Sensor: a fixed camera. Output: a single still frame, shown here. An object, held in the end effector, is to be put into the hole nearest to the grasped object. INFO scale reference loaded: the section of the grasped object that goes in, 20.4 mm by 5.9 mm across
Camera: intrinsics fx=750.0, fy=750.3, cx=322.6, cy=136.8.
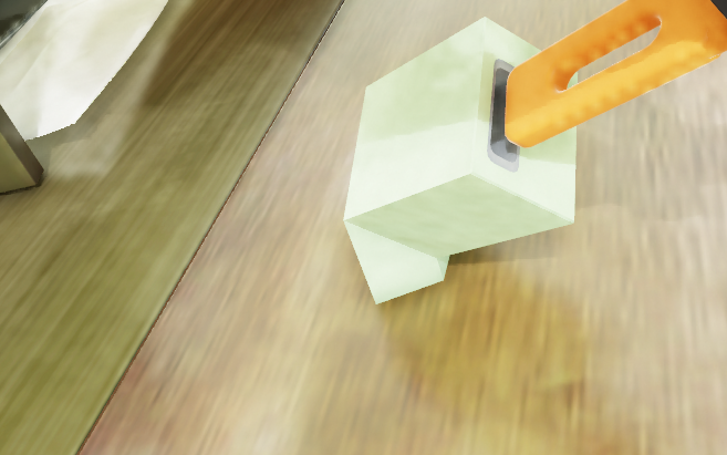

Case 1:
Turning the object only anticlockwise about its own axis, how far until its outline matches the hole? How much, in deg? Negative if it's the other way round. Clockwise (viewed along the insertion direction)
1

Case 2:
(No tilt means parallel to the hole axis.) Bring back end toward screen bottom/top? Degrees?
Toward screen bottom, 4°

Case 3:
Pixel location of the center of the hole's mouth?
(506, 114)

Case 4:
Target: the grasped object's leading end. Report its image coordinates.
(512, 111)

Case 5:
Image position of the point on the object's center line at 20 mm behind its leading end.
(582, 73)

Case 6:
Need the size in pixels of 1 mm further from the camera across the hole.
2.9

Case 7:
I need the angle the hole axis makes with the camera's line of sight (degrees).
51

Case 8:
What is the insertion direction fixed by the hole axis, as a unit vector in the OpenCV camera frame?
[-0.54, 0.30, 0.79]

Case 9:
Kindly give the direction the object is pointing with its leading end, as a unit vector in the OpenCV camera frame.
[-0.52, 0.36, 0.78]

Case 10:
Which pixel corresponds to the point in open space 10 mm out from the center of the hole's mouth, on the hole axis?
(540, 99)

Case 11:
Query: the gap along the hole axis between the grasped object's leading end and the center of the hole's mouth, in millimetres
1.6

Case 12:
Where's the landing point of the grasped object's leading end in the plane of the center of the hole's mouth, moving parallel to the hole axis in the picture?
(507, 114)

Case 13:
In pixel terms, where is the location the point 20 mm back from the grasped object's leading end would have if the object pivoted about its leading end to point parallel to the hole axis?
(584, 80)
